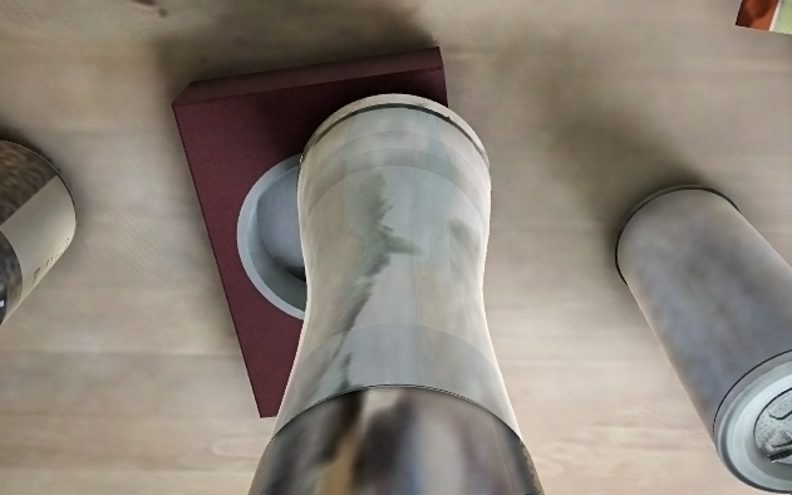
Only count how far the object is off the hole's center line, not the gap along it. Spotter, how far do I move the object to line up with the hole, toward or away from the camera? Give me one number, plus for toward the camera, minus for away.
-28.8 mm
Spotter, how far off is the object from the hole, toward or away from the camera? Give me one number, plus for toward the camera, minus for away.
+28.8 mm
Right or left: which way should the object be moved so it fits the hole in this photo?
left
